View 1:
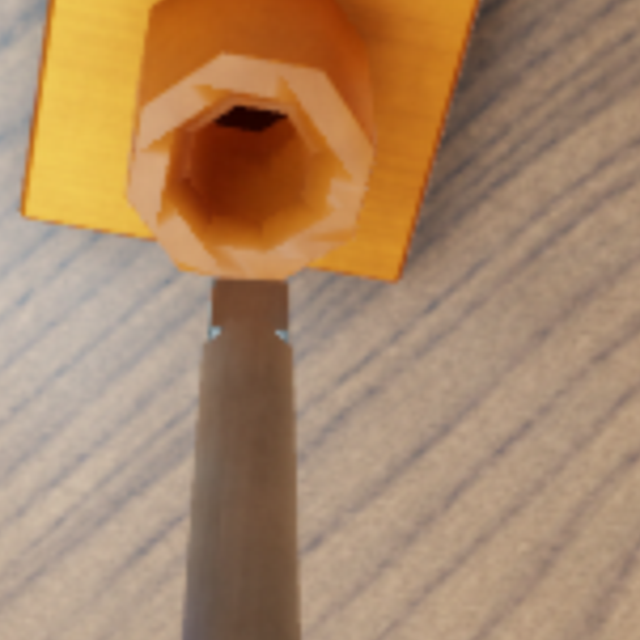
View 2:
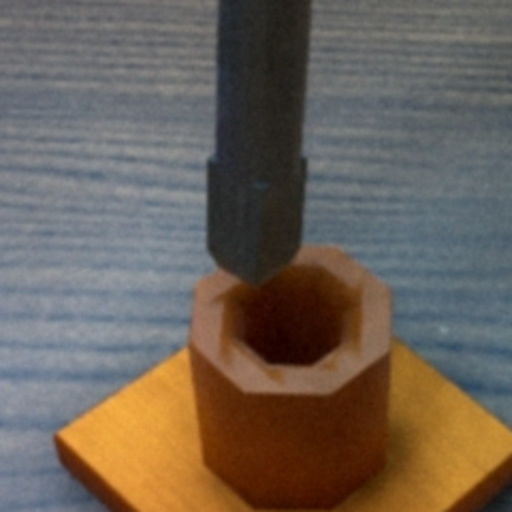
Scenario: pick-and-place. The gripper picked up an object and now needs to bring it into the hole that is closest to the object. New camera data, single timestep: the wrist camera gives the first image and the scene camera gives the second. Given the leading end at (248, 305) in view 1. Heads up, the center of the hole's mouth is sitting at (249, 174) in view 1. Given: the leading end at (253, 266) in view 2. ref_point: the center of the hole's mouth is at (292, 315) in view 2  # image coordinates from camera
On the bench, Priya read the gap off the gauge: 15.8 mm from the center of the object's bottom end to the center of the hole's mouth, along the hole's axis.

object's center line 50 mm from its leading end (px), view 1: (243, 528)
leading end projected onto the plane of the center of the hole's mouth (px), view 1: (248, 234)
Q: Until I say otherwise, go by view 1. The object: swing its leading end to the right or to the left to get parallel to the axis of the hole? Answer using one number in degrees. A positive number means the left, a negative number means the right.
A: 0
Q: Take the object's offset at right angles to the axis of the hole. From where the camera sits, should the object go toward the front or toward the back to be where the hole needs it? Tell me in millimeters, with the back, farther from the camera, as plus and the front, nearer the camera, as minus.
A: -7 mm
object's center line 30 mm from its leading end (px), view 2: (262, 48)
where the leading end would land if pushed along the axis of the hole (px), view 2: (258, 349)
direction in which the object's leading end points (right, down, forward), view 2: [-0.19, 0.69, 0.70]
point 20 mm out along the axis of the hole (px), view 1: (249, 263)
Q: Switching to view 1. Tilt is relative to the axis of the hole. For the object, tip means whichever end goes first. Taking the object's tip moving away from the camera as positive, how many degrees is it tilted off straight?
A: 8°
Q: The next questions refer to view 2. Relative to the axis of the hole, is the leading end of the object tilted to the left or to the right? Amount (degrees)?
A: left, 4°
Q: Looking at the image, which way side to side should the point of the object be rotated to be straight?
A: Right
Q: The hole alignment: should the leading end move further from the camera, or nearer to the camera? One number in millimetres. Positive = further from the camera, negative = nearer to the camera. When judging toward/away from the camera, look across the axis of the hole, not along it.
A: +6
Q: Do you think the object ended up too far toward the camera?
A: Yes
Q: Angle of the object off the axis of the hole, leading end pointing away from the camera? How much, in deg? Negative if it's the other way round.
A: -6
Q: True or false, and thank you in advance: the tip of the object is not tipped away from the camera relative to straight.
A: True
